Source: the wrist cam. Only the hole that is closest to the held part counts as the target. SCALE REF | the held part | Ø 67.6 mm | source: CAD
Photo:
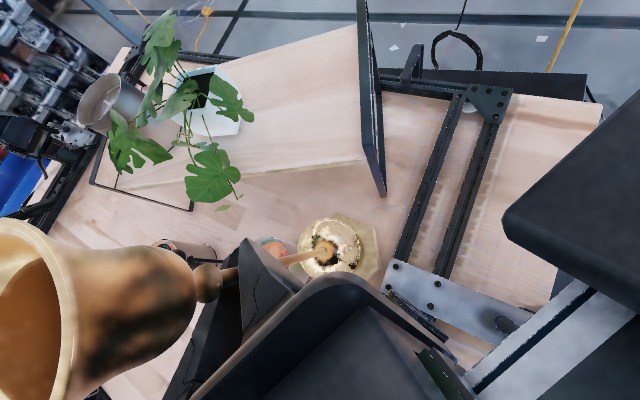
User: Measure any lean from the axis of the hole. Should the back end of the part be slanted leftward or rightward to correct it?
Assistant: It should be slanted leftward.

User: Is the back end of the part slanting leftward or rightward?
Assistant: It slants rightward.

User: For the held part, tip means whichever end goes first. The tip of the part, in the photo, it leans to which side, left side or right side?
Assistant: left

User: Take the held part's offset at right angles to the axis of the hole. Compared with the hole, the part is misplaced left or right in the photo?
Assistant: Right

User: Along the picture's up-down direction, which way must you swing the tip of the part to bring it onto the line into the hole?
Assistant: Downward

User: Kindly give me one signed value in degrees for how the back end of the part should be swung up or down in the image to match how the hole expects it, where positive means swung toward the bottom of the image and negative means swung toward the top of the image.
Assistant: -8°

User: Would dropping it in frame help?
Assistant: No

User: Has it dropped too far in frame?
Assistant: Yes

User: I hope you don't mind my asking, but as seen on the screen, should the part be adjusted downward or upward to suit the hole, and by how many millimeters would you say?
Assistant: Upward, 6.2 mm
